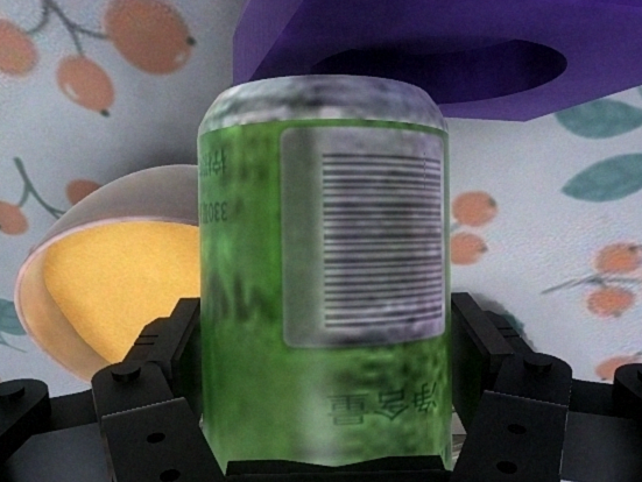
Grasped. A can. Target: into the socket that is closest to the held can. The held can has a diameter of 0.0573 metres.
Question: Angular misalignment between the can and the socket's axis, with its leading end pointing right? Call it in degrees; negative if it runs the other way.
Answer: -0.4
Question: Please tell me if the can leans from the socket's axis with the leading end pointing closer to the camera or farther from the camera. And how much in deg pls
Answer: Closer, 0.7°
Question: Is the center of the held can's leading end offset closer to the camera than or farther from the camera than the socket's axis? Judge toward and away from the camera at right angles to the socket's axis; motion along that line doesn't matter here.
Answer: Closer
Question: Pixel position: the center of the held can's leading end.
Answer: (322, 101)
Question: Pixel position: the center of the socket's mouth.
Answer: (432, 77)
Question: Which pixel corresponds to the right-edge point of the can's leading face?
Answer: (432, 97)
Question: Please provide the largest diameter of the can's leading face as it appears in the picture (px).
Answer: 219 px
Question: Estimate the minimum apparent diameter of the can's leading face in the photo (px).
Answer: 48 px
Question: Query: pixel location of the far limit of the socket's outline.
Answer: (423, 104)
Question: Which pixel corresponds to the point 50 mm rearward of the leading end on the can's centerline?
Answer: (325, 316)
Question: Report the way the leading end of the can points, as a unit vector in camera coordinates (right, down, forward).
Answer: [-0.01, -1.00, -0.02]
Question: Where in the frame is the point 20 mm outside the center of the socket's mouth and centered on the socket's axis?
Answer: (432, 162)
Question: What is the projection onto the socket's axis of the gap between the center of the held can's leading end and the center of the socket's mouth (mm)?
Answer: 6 mm
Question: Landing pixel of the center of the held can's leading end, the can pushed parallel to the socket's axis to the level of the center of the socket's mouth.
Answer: (322, 74)
